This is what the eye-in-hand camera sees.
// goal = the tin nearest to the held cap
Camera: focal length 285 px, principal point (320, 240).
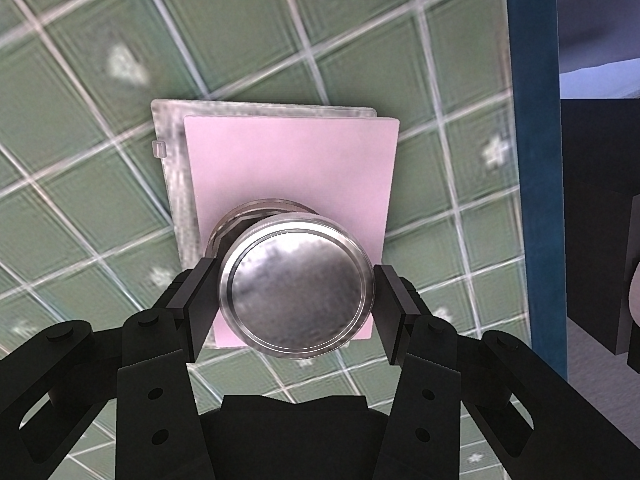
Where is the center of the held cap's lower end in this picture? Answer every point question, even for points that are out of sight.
(297, 285)
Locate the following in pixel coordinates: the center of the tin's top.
(274, 271)
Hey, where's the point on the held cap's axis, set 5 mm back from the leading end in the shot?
(297, 290)
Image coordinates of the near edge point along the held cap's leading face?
(305, 212)
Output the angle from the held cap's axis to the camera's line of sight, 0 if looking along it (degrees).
26
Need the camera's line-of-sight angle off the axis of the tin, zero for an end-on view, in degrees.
33
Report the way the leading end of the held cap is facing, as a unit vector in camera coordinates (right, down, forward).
[-0.06, -0.30, 0.95]
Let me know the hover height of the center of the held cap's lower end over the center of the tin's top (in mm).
9
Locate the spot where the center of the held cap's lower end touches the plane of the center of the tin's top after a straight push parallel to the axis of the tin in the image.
(298, 275)
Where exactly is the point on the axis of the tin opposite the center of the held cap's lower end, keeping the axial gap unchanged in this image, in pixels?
(272, 282)
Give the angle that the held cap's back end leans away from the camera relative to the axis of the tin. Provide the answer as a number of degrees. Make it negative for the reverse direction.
-9
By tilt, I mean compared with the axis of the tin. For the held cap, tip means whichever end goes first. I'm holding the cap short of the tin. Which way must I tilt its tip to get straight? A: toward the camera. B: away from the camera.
A
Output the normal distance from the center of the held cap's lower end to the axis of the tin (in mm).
11
